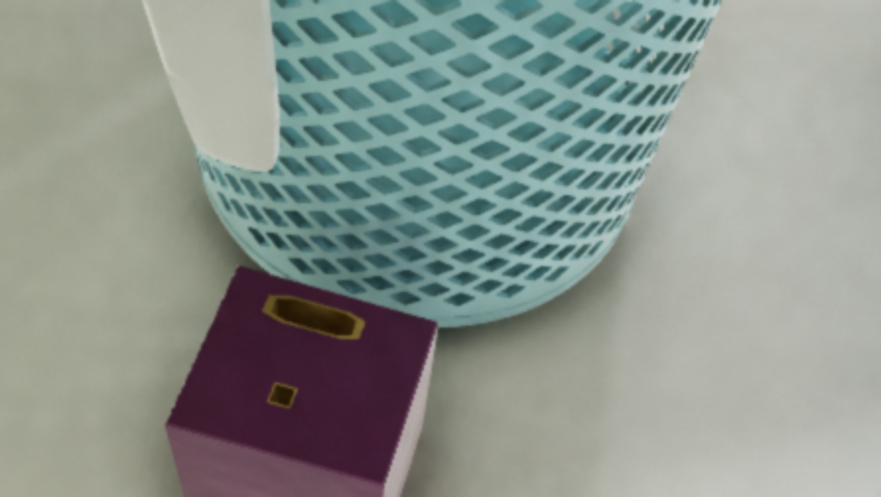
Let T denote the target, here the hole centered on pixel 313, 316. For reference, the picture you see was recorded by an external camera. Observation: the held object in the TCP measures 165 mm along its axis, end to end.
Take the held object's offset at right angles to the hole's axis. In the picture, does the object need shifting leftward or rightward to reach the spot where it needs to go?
It needs shifting rightward.

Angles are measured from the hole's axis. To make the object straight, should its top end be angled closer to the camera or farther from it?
It should be angled farther from the camera.

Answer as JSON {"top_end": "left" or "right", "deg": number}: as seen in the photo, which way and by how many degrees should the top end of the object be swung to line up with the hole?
{"top_end": "right", "deg": 3.2}

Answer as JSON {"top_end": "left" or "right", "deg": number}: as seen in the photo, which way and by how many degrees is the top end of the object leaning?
{"top_end": "left", "deg": 3.2}

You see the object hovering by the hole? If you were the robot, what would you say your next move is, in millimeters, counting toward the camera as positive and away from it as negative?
+2 mm

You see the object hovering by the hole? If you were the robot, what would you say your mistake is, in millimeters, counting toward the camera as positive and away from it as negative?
-2 mm

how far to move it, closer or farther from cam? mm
closer, 2 mm
